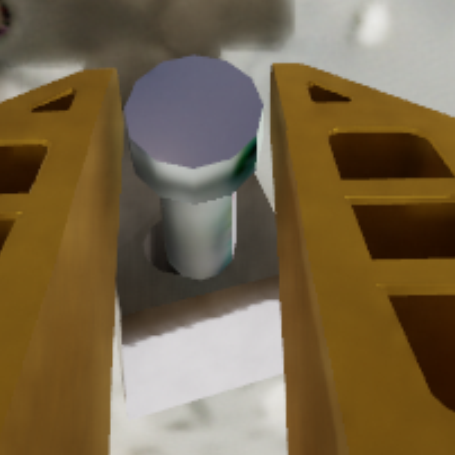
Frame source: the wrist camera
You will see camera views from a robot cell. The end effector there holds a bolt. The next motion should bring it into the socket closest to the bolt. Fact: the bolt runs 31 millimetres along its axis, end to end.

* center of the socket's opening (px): (181,242)
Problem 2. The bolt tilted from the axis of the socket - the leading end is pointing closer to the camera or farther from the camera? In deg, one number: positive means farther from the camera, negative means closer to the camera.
16
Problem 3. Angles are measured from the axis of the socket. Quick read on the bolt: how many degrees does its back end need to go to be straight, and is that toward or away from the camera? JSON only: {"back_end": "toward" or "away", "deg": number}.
{"back_end": "away", "deg": 16}
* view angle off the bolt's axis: 30°
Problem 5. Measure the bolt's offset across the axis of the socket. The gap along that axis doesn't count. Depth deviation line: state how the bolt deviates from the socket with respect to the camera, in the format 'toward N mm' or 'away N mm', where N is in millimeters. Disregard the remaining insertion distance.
toward 5.6 mm
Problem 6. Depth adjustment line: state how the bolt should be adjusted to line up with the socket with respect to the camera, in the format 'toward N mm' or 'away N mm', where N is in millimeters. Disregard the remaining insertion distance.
away 5.6 mm
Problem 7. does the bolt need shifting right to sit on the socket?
no
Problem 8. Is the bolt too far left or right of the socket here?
right
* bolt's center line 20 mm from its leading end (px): (196,160)
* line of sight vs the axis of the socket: 46°
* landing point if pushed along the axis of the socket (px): (200,269)
